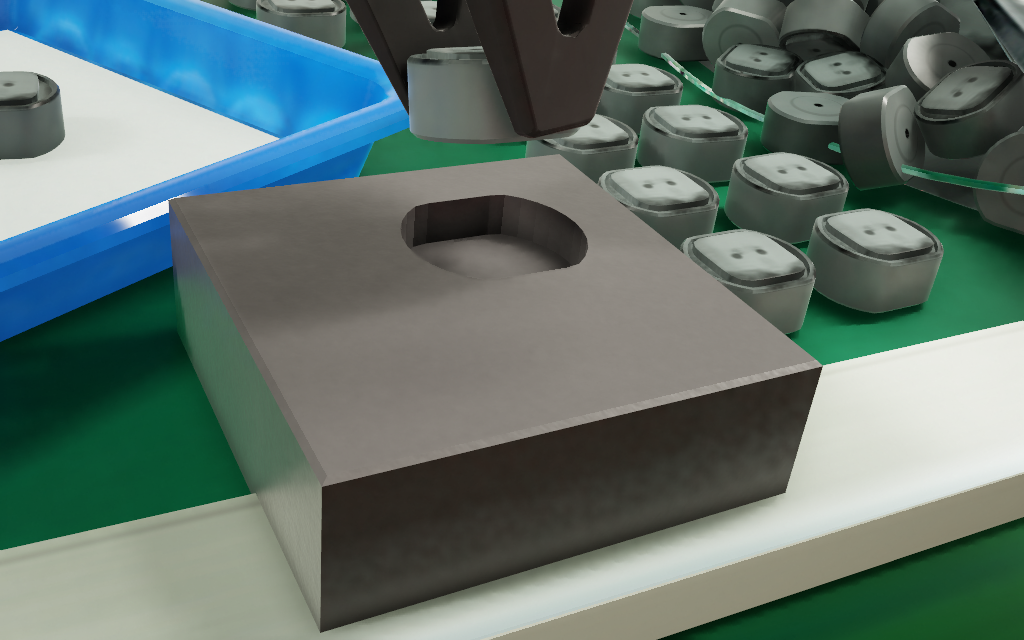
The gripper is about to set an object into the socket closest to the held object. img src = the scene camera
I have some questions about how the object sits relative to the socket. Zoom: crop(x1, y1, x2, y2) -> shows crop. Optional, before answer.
crop(250, 0, 680, 430)
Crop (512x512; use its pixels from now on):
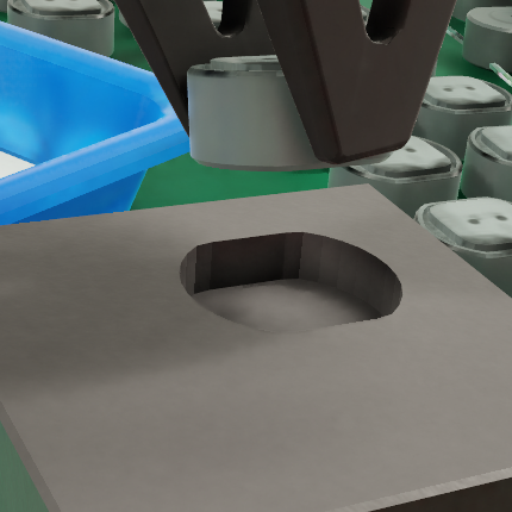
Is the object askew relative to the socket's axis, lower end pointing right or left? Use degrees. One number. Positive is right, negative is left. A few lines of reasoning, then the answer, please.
Lower end at (292, 160)
10 mm back along its center line: (290, 86)
If it were straight, that would be at (299, 91)
The difference has a component of 8.7 px left
At about 7.4 px/mm, that's 8.7 / 7.4 = 1.2 mm
Its back end leans asin(1.2 / 10) = 7° that way, so its lower end points right
So: 7
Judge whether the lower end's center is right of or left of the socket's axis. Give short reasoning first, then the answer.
Lower end at (292, 160), socket at (291, 278)
Gap along the axis ≈ 18.8 mm
Pushed straight in, it lands at (280, 281)
Its miss has a component of 10.4 px left
Scale that way ≈ 6.84 px/mm
Offset = 10.4 / 6.84 = 1.5 mm
So: Left
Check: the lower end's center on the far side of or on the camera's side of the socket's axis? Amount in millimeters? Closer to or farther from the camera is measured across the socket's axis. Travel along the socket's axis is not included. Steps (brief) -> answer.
Lower end at (292, 160), socket at (291, 278)
Gap along the axis ≈ 18.8 mm
Pushed straight in, it lands at (280, 281)
Its miss has a component of 4.0 px towards the camera
Scale that way ≈ 3.11 px/mm
Offset = 4.0 / 3.11 = 1.3 mm
So: Camera's side, 1.3 mm
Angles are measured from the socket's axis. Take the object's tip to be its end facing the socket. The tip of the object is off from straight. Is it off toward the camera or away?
toward
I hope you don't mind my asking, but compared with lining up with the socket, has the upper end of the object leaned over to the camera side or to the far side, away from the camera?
Far side
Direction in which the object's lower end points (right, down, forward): [0.01, 0.96, 0.29]
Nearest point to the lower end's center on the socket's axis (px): (303, 158)
